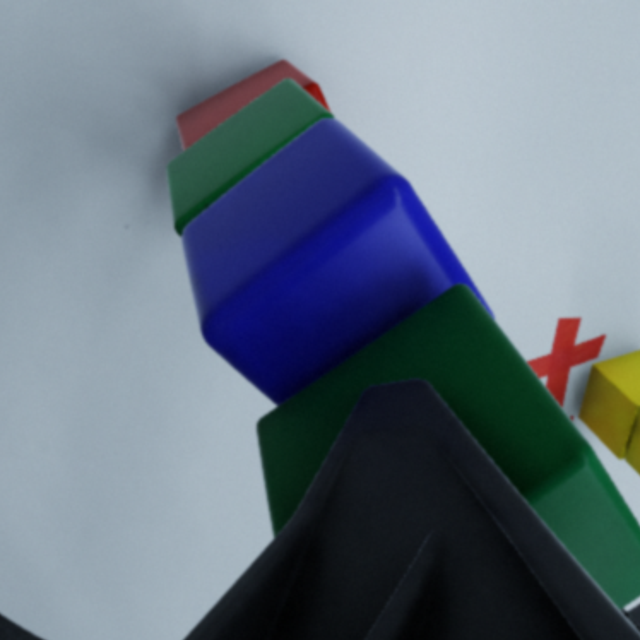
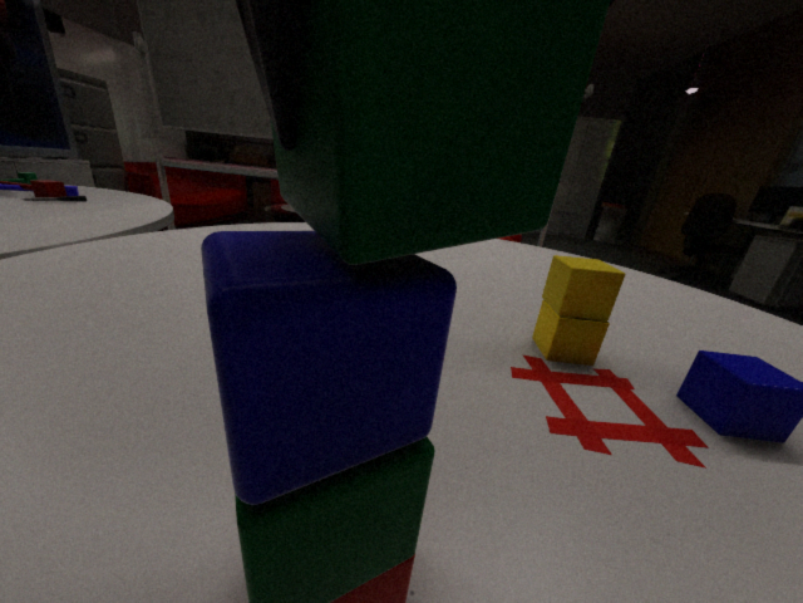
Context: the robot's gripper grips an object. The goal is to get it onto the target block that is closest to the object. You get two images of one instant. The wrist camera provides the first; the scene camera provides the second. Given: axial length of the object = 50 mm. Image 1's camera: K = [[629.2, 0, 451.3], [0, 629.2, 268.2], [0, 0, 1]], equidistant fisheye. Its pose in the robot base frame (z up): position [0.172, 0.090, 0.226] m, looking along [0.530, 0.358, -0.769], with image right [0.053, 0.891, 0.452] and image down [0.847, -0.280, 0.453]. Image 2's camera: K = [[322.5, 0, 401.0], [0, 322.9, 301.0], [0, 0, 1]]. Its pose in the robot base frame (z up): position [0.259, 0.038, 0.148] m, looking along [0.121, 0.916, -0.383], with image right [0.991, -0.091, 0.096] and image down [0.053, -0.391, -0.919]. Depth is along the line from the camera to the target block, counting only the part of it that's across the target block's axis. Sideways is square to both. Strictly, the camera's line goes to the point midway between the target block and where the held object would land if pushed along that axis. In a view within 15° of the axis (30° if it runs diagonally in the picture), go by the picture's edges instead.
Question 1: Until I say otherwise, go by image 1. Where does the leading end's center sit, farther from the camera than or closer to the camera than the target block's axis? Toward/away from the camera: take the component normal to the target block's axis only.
Farther
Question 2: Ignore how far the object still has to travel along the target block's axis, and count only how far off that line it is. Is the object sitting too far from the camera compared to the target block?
Yes
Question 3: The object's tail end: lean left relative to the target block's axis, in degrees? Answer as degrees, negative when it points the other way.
+6
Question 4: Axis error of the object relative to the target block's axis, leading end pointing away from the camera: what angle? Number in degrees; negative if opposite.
+6
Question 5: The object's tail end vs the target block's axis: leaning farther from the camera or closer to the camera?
Closer
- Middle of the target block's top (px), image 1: (367, 337)
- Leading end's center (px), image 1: (417, 422)
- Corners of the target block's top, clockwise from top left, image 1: (206, 339), (403, 184), (500, 333), (342, 457)
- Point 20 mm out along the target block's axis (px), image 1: (407, 397)
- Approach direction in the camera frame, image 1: [-0.45, -0.45, 0.77]
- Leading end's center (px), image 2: (402, 215)
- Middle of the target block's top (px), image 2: (321, 247)
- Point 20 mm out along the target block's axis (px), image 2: (321, 157)
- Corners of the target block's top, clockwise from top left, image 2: (206, 229), (368, 228), (456, 269), (216, 291)
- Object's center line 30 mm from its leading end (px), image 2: (408, 69)
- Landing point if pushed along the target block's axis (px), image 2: (399, 248)
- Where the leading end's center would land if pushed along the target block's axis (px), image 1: (401, 398)
